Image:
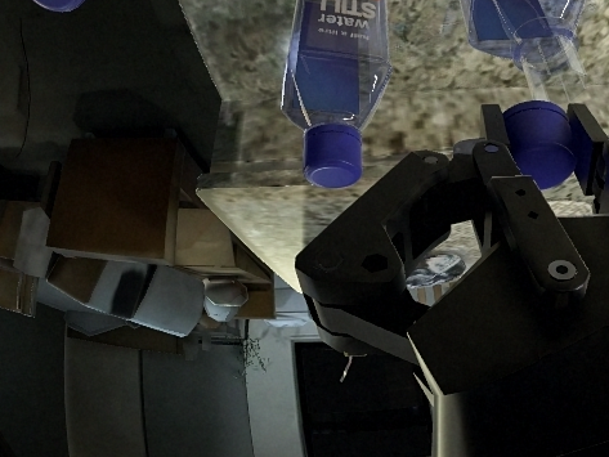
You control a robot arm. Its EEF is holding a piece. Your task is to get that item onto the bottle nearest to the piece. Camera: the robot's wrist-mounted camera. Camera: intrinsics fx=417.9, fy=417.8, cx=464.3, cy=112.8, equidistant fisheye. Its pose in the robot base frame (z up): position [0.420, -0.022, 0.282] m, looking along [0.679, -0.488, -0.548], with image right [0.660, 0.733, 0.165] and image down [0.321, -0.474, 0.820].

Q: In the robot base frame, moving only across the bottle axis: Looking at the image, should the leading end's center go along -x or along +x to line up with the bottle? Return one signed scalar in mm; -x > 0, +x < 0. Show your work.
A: Move right ≈ 16.8 mm, along [0.39, 0.92, 0.00]
Move to the far side ≈ -0.3 mm, along [0.92, -0.39, 0.00]
x: 16.8 × 0.39 + -0.3 × 0.92 = 6.3 mm
Final answer: -6.3

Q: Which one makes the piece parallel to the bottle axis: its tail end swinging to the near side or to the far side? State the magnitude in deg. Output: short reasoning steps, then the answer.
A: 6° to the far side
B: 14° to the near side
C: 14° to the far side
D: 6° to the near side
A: Leading end at (531, 128)
20 mm back along its center line: (538, 165)
If it were straight, that would be at (544, 170)
The difference has a component of 5.0 px to the near side
At about 1.02 px/mm, that's 5.0 / 1.02 = 4.9 mm
Its tail end leans asin(4.9 / 20) = 14° that way, so its leading end points to the far side
Final answer: C

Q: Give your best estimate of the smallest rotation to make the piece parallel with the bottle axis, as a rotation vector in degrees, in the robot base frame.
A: [2, 14, 0]

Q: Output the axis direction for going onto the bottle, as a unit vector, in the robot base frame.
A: [0.00, 0.00, -1.00]

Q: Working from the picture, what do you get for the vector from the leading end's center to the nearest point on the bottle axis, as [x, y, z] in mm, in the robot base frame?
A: [6.2, 15.7, 0.0]

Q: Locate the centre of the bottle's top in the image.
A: (560, 89)

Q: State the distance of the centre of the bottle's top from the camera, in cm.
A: 18.2 cm

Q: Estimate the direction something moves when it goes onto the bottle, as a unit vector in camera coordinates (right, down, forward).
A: [-0.17, -0.82, 0.55]

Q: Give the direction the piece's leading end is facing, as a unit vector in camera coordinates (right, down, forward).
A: [-0.02, -0.70, 0.72]

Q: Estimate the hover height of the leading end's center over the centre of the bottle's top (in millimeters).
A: 13.7 mm

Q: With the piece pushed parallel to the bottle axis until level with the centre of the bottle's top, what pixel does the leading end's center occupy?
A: (523, 101)

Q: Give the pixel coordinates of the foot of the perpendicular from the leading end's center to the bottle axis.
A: (570, 115)
